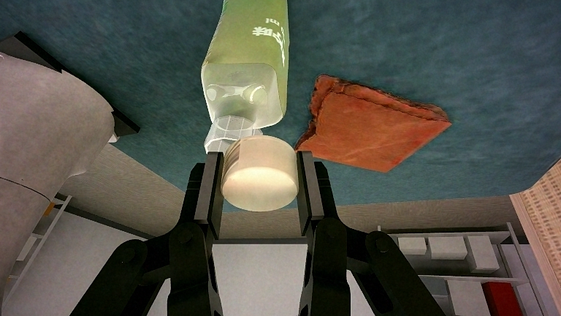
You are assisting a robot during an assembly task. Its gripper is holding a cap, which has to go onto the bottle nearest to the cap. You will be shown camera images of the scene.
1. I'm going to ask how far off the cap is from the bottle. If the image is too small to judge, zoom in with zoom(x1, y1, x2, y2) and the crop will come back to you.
zoom(160, 40, 400, 280)
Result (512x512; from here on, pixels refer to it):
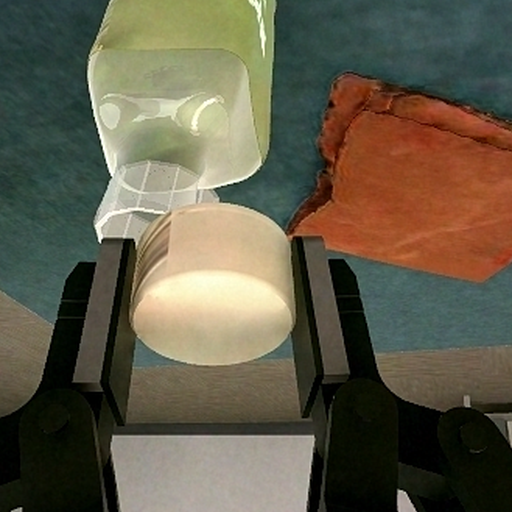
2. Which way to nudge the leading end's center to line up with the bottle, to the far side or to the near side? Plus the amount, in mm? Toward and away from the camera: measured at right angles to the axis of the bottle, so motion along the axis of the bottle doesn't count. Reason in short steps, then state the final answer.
Leading end at (215, 258), bottle at (154, 243)
Gap along the axis ≈ 10.1 mm
Pushed straight on, it lands at (220, 226)
Its miss has a component of 30.3 px to the near side
Scale that way ≈ 2.0 px/mm
Offset = 30.3 / 2.0 = 15.2 mm
Answer: Far side, 15.2 mm
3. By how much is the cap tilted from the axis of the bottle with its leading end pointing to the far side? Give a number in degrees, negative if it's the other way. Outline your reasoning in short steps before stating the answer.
Leading end at (215, 258)
20 mm back along its center line: (213, 326)
If it were straight, that would be at (202, 332)
The difference has a component of 6.6 px to the near side
At about 1.78 px/mm, that's 6.6 / 1.78 = 3.7 mm
Its back end leans asin(3.7 / 20) = 11° that way, so its leading end points to the far side
Answer: 11
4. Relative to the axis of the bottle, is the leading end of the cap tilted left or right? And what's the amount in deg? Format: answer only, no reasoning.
Left, 5 deg
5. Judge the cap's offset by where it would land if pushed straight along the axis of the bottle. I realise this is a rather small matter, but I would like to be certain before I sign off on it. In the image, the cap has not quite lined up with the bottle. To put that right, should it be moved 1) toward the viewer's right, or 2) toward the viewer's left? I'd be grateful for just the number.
2
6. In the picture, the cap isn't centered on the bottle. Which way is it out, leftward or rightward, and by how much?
Rightward, 16.5 mm
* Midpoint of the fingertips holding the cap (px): (214, 277)
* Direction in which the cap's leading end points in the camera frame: [-0.04, -0.75, 0.66]
